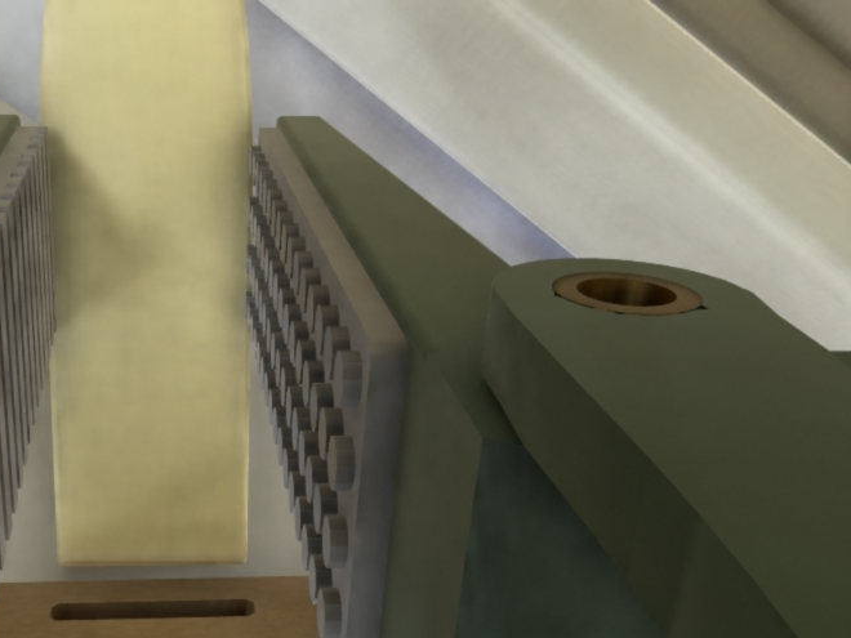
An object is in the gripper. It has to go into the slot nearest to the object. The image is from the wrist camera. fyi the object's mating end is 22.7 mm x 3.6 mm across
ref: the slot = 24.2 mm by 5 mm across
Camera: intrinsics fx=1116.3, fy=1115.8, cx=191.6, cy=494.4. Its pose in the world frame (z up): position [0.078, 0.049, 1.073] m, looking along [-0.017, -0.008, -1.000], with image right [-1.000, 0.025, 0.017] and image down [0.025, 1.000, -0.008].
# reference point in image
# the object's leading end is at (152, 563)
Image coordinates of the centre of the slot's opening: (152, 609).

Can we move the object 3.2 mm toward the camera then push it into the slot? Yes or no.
No. Swing the object's tail end 3.1° toward the camera, pivoting on its leading end. Then make that move, and guide it straight in.

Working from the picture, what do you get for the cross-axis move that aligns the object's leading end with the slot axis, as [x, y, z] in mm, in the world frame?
[0.1, 1.0, 3.1]

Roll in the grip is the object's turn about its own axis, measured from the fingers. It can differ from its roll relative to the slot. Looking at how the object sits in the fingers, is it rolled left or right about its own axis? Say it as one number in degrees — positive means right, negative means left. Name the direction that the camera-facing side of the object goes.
+0.8

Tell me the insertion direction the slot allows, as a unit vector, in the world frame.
[0.00, 0.95, -0.31]

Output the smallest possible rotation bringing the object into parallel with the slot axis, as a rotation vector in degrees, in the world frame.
[-3, 0, 1]

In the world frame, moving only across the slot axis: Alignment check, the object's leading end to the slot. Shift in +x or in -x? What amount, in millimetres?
+x, 0.1 mm
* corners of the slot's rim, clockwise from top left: (52, 603), (253, 598), (256, 616), (48, 620)
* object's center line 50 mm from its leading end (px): (147, 125)
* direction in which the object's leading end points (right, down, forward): [0.00, 0.97, 0.25]
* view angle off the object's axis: 71.7°
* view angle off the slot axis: 66.3°
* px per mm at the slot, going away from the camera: 3.4
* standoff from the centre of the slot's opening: 4.6 mm
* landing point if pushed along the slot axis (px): (153, 598)
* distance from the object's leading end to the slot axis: 3.2 mm
